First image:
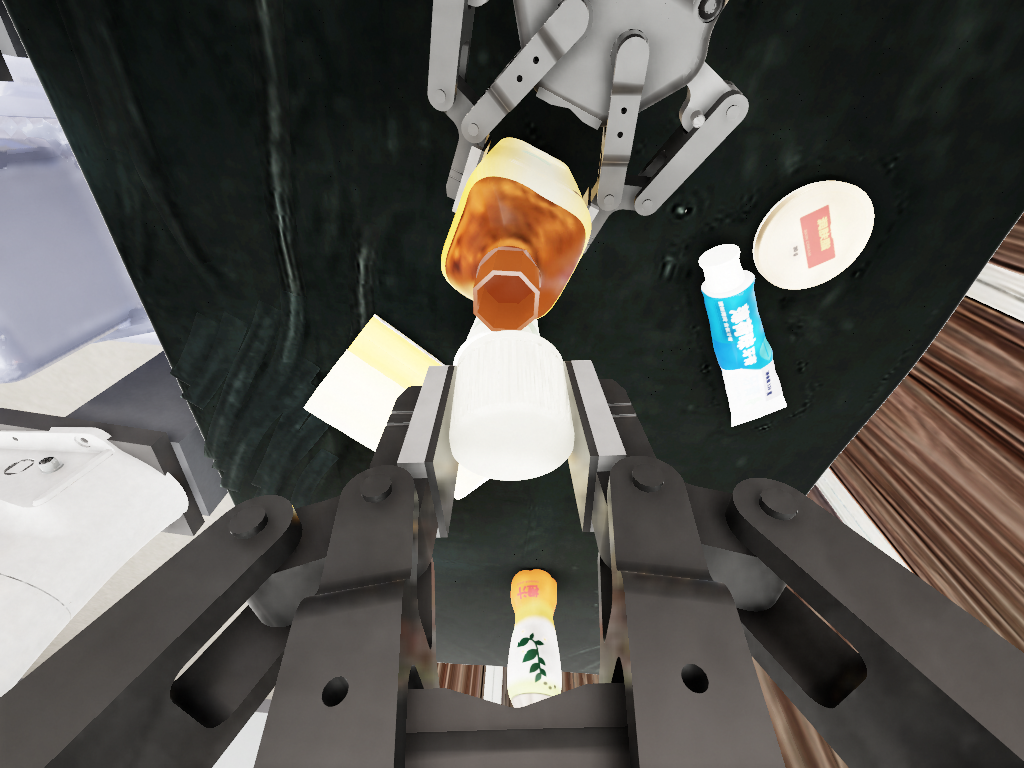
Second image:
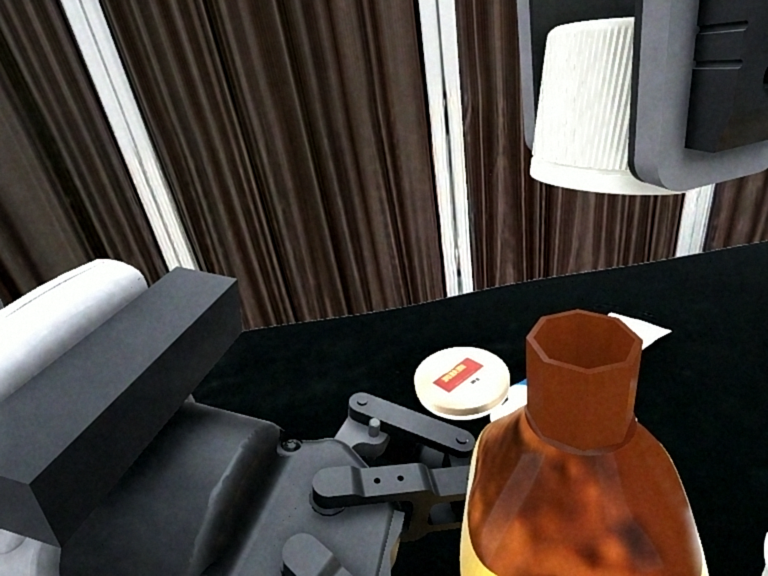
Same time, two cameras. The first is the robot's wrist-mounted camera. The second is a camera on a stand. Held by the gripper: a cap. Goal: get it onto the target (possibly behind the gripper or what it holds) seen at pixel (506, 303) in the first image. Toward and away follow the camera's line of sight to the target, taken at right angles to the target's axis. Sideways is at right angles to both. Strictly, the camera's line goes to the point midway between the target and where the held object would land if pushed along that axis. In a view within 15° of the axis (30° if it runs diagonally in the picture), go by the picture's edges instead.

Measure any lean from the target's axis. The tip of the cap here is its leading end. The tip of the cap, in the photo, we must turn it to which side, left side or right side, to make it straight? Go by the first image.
right
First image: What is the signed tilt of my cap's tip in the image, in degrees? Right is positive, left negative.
-4°
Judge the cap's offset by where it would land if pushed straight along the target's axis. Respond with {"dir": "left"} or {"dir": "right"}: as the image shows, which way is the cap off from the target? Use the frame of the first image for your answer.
{"dir": "right"}
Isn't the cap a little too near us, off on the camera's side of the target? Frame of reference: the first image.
No
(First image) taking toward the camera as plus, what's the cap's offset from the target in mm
-5.1 mm
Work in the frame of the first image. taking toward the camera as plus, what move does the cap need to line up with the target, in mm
+5.1 mm
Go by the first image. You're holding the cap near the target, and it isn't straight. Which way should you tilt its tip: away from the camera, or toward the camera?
away
